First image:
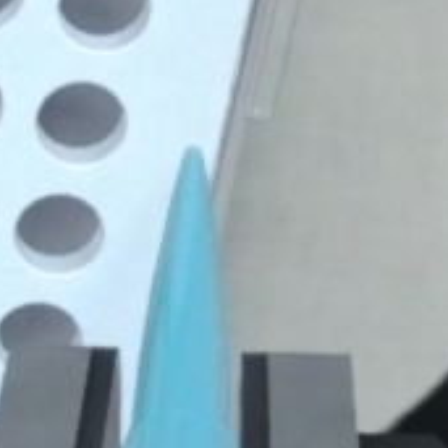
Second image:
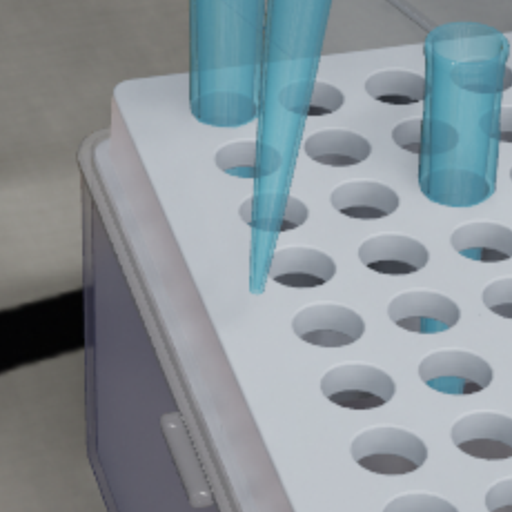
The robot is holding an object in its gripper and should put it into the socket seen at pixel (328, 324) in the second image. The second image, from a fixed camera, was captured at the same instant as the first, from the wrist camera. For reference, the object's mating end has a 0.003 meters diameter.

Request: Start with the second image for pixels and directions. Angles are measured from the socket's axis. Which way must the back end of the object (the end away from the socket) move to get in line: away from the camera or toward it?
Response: Toward it
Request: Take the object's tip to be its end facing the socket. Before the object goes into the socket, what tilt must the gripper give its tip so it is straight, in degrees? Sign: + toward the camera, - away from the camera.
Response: -3°
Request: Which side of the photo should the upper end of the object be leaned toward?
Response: The left.
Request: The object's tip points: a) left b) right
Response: a
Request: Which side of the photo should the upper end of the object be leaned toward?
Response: The left.
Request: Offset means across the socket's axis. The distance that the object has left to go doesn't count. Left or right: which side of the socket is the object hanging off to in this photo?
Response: left
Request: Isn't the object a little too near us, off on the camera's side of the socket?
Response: Yes
